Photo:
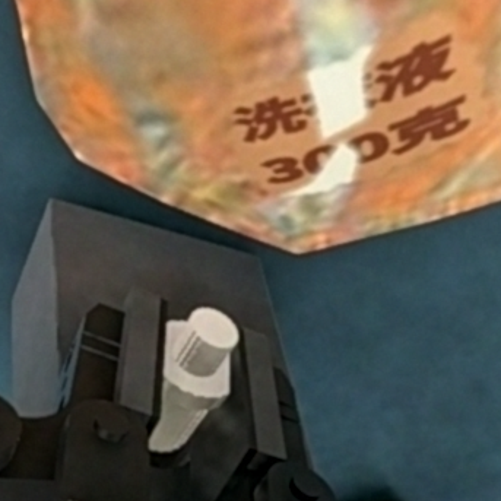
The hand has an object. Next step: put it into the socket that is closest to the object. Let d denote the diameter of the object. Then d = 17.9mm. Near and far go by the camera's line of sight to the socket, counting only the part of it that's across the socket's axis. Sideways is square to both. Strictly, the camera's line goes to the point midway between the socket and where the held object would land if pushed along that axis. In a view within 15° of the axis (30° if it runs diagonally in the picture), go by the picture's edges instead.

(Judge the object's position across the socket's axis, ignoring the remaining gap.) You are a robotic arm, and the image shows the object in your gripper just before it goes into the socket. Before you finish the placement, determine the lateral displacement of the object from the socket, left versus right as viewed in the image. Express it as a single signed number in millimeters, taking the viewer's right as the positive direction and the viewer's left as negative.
-1.0 mm
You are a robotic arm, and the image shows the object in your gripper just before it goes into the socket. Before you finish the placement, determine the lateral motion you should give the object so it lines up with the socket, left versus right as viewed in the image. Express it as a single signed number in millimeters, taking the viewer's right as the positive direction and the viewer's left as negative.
+1.0 mm
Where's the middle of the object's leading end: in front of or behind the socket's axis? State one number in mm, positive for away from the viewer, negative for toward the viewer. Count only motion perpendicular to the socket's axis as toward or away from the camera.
-1.6
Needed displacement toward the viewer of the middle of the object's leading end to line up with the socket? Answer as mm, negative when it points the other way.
-1.6
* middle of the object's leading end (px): (152, 422)
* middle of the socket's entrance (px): (153, 429)
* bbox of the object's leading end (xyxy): [117, 392, 186, 453]
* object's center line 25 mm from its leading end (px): (207, 338)
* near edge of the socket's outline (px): (134, 459)
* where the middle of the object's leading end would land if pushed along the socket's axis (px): (146, 431)
